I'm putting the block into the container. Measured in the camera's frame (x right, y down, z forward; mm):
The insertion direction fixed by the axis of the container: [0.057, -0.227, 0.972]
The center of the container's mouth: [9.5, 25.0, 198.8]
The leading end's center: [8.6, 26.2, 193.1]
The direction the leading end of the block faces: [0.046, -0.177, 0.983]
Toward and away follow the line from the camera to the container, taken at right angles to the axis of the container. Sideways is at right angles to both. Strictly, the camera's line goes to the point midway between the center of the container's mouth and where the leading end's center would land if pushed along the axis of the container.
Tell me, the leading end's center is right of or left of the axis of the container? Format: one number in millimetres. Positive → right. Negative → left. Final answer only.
-1
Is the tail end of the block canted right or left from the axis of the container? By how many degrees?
right, 1°
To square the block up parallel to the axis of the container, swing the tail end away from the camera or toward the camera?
away
